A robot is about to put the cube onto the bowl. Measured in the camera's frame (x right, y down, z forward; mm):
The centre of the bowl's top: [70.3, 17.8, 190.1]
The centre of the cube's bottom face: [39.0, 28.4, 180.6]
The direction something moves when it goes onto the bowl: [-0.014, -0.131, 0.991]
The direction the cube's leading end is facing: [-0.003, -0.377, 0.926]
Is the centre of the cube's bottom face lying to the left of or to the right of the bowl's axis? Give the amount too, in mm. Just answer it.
Left, 31.5 mm
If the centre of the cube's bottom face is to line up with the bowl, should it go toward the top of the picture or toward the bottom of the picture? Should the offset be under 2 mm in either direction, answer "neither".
Up
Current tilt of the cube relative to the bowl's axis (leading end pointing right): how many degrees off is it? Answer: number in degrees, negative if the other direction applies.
+0.6
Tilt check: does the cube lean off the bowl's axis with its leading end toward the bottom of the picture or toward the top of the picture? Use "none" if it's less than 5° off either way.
Up
